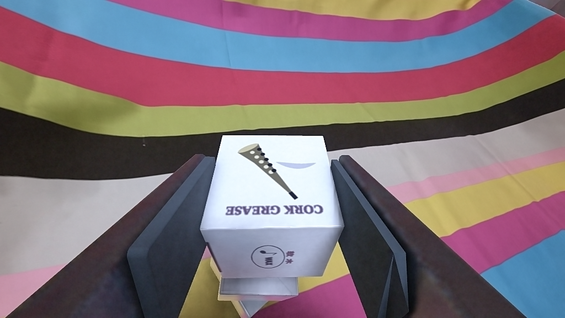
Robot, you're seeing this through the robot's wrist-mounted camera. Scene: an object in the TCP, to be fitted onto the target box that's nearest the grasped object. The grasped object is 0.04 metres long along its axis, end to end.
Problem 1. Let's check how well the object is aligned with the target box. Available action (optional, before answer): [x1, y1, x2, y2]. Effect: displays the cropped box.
[170, 78, 410, 318]
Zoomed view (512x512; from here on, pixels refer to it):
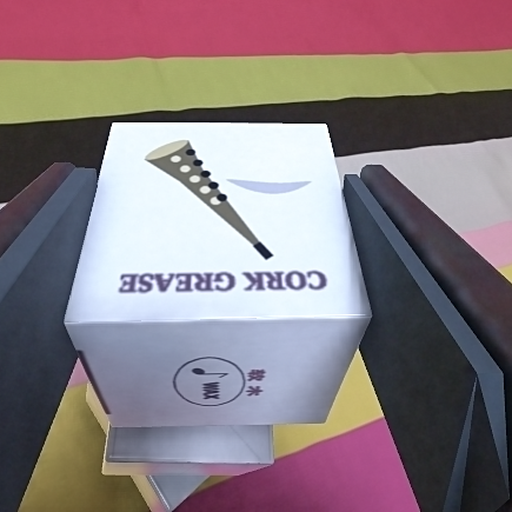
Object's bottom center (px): (219, 326)
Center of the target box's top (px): (197, 362)
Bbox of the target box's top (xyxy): [103, 272, 276, 465]
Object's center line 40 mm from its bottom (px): (220, 198)
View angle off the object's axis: 28 degrees
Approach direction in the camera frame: [-0.26, 0.57, 0.78]
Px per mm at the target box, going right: 3.8
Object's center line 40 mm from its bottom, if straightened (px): (281, 238)
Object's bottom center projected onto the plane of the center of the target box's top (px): (194, 361)
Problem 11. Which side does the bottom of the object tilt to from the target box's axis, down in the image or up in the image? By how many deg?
Down, 9 degrees
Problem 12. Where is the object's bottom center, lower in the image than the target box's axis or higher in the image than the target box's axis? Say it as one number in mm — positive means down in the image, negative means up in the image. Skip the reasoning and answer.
-0.1
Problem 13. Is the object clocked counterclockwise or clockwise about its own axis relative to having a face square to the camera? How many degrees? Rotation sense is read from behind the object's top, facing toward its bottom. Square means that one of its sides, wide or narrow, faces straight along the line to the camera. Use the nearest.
0 degrees
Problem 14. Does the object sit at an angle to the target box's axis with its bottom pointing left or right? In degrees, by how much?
Right, 13 degrees
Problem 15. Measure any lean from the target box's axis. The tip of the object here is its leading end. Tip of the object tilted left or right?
Right
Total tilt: 16 degrees
